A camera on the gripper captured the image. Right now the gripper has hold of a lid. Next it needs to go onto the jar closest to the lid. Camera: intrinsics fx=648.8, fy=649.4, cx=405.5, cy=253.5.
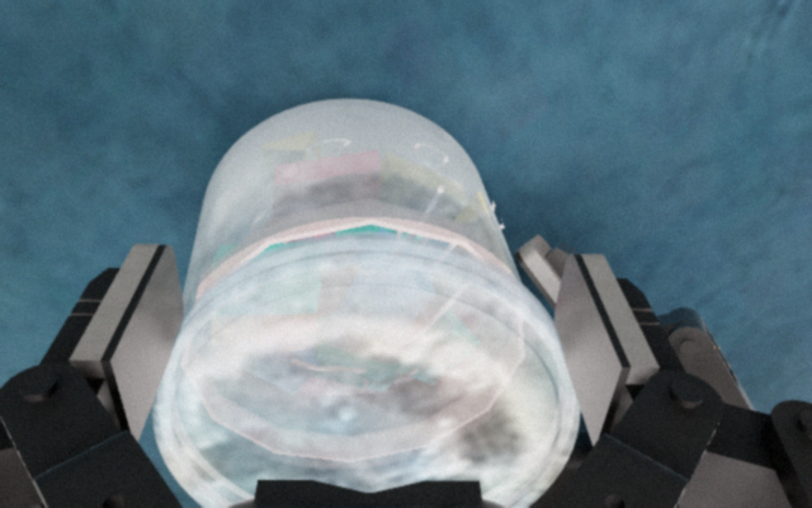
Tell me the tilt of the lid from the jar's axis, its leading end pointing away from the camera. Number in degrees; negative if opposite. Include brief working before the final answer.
Leading end at (369, 400)
10 mm back along its center line: (369, 431)
If it were straight, that would be at (372, 433)
The difference has a component of 2.1 px closer to the camera
At about 2.53 px/mm, that's 2.1 / 2.53 = 0.8 mm
Its back end leans asin(0.8 / 10) = 5° that way, so its leading end points farther from the camera
So: 5
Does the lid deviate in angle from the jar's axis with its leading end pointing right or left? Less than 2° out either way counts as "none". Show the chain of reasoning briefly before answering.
Leading end at (369, 400)
10 mm back along its center line: (369, 431)
If it were straight, that would be at (372, 433)
The difference has a component of 3.6 px left
At about 4.13 px/mm, that's 3.6 / 4.13 = 0.9 mm
Its back end leans asin(0.9 / 10) = 5° that way, so its leading end points right
So: right
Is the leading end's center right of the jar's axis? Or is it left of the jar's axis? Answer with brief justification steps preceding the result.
Leading end at (369, 400), jar at (359, 360)
Gap along the axis ≈ 14.4 mm
Pushed straight on, it lands at (365, 358)
Its miss has a component of 6.8 px right
Scale that way ≈ 3.68 px/mm
Offset = 6.8 / 3.68 = 1.8 mm
So: right
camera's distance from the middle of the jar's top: 18.0 cm
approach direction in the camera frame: [-0.12, -0.62, 0.78]
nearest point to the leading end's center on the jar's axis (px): (362, 402)
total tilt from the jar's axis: 7°
